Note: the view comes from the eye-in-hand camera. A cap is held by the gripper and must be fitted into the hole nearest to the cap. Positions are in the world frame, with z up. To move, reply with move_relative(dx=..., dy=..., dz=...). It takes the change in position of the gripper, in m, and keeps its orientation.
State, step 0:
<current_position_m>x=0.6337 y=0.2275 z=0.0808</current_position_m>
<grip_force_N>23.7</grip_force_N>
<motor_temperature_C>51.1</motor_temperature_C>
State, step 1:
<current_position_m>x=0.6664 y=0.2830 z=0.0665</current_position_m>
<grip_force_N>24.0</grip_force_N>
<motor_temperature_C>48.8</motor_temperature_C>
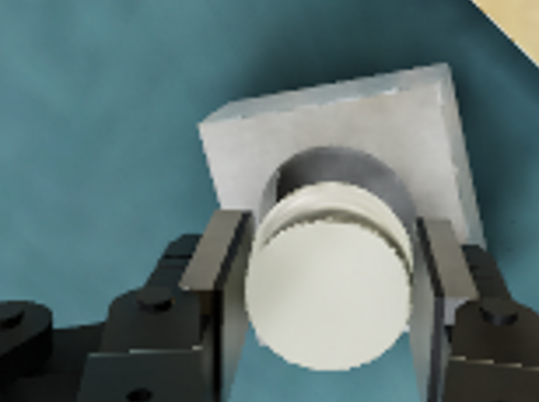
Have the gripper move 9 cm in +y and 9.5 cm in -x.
move_relative(dx=-0.0950, dy=0.0900, dz=0.0000)
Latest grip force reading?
24.0 N
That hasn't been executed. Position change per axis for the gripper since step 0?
x=0.0327 y=0.0555 z=-0.0143
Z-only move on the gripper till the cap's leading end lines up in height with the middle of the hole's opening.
move_relative(dx=0.0000, dy=0.0000, dz=-0.0061)
